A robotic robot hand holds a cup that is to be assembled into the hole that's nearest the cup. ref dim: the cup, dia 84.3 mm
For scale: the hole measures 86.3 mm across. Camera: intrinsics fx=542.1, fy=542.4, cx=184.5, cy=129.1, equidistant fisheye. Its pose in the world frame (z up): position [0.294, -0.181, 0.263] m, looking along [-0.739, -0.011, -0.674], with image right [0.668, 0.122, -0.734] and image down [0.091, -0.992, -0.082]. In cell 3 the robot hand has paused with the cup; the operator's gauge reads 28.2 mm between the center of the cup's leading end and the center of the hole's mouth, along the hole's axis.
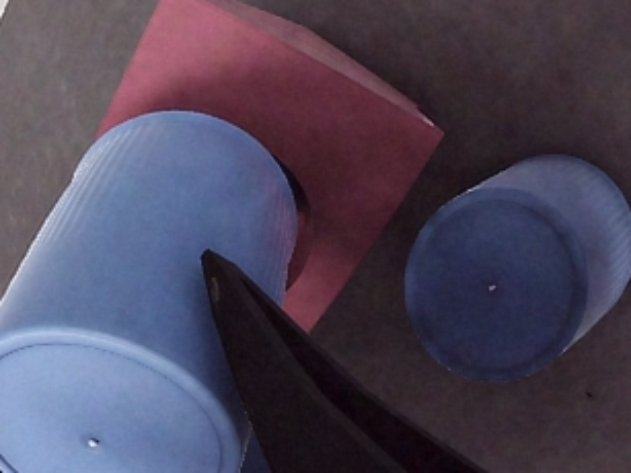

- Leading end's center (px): [179, 224]
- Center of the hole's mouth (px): [209, 232]
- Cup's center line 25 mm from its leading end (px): [167, 255]
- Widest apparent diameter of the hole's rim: 204 px
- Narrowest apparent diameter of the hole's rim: 183 px
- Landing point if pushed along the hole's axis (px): [191, 195]

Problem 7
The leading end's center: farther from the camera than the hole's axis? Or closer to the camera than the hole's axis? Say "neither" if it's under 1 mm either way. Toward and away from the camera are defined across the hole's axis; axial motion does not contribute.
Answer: Closer

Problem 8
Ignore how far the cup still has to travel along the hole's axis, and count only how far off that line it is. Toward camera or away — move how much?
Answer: 13 mm away from the camera.

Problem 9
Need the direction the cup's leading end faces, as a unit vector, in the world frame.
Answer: [-0.63, 0.25, -0.73]

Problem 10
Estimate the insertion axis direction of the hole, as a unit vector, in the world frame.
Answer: [-0.62, 0.26, -0.74]

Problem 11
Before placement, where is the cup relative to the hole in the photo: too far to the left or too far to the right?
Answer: It's too far to the left.

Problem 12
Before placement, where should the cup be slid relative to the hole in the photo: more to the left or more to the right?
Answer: It should be slid more to the right.
